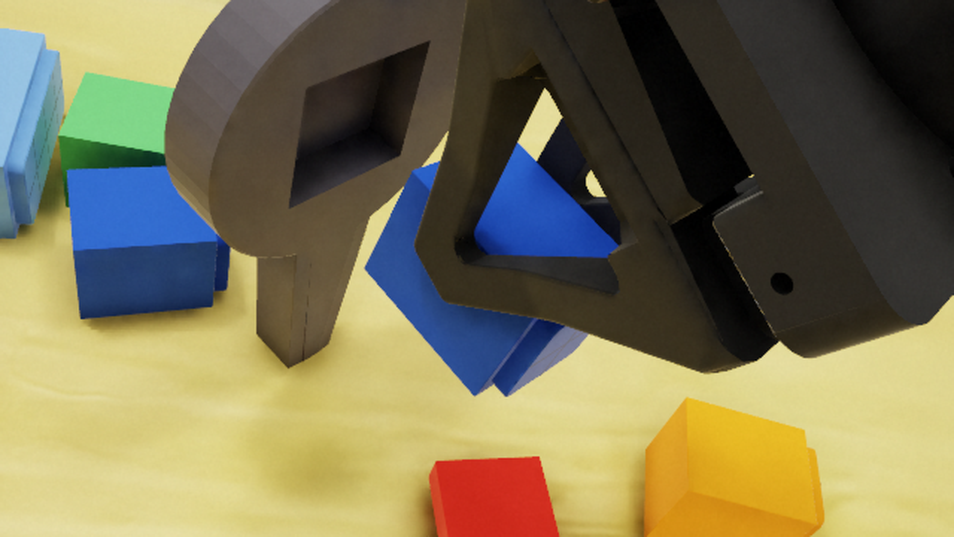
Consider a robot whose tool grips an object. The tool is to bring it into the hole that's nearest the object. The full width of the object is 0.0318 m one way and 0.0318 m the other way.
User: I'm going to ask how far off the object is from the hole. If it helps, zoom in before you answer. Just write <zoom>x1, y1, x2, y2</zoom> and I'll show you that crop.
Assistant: <zoom>210, 0, 650, 440</zoom>
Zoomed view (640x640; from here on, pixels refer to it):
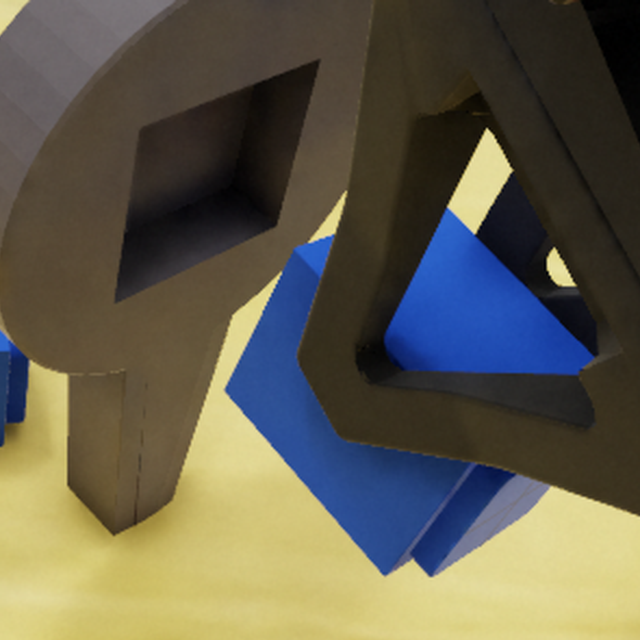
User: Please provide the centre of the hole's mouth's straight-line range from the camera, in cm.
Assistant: 21.8 cm
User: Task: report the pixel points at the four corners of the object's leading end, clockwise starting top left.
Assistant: (293,247), (438,194), (359,329), (221,391)
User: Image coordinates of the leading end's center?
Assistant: (330,292)
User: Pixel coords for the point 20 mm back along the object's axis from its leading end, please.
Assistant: (414,385)
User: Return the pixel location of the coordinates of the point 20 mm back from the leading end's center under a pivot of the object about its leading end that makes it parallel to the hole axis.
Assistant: (421,375)
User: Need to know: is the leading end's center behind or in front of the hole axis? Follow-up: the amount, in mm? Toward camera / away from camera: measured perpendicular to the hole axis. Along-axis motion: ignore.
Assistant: 0.9 mm in front
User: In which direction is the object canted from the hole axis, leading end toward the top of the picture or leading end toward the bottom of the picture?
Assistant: Up
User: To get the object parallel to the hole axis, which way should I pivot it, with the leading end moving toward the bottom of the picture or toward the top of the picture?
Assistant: Down
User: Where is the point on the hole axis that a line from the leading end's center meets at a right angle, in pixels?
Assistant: (335,290)
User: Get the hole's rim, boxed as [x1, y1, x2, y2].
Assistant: [113, 58, 321, 304]
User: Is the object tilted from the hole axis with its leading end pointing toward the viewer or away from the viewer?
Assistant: Toward
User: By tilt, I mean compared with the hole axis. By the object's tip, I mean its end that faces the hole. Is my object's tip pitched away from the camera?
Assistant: No.
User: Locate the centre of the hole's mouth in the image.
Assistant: (216,182)
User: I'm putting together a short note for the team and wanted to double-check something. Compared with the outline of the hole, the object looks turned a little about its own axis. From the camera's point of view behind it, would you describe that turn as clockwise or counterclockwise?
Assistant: Clockwise
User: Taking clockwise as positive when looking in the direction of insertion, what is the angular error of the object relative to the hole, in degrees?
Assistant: 7°
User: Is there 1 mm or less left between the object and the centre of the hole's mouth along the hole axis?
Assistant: No
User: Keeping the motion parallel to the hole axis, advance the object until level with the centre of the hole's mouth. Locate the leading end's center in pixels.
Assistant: (210,184)
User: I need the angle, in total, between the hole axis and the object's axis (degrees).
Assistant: 6
